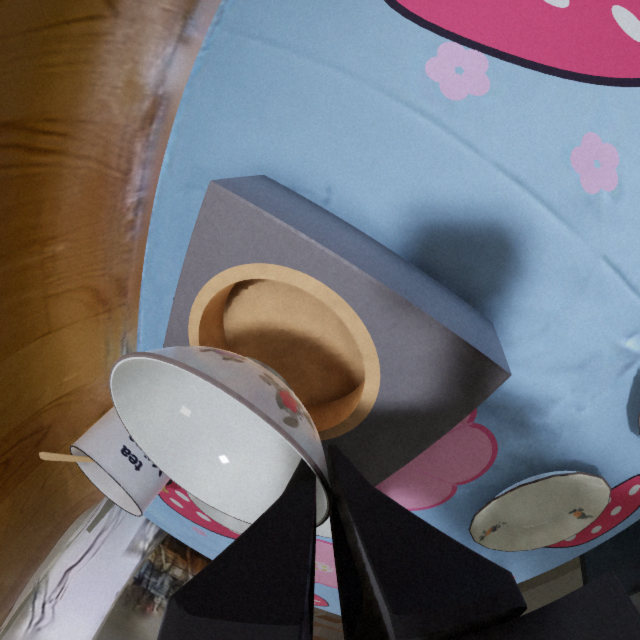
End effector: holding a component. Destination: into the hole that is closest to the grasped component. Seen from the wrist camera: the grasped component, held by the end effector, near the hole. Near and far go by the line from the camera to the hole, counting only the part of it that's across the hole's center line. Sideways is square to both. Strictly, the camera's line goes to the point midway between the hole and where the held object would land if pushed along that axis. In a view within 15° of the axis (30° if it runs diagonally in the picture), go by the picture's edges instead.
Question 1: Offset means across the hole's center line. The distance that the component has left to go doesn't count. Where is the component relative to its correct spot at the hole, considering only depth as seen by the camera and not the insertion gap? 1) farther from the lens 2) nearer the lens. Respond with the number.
1

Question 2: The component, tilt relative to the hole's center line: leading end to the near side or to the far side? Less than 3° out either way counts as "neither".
Near side

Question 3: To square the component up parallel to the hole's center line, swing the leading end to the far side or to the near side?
Far side
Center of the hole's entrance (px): [273, 366]
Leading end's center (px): [254, 395]
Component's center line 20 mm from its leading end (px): [229, 429]
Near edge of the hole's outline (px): [322, 301]
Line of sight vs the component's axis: 53°
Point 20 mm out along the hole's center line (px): [252, 394]
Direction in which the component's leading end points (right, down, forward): [0.32, -0.48, 0.81]
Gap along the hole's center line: 13.7 mm
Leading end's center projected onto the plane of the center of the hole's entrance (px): [267, 376]
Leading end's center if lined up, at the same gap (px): [259, 384]
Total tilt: 4°
